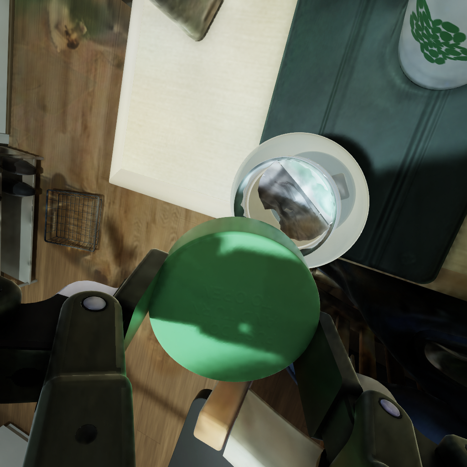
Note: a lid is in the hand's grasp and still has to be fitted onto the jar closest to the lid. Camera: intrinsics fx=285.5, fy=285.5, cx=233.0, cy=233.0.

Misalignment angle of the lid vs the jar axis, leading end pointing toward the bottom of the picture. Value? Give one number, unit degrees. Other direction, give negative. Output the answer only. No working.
-7
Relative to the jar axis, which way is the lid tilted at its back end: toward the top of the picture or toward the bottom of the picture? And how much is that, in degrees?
down, 7°
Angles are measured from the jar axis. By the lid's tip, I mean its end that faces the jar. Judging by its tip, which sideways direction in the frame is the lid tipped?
Left
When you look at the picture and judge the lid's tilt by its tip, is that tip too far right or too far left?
The tip is too far left.
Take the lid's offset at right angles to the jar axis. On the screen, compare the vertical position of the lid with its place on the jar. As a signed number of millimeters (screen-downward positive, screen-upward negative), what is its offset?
+30 mm
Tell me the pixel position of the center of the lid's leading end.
(234, 288)
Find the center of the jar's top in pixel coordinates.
(282, 210)
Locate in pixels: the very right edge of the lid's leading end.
(310, 286)
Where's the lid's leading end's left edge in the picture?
(160, 290)
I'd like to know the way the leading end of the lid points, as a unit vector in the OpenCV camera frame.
[0.02, -0.30, 0.95]
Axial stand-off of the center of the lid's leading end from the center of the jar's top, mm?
Hard to tell when looking along the axis: probably 24 to 38 mm. A side view would help.
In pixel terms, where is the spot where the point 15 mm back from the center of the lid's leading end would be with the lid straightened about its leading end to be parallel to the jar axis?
(220, 303)
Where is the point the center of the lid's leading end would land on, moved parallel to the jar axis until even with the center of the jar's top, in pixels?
(254, 268)
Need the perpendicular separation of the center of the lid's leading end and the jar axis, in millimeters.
32 mm
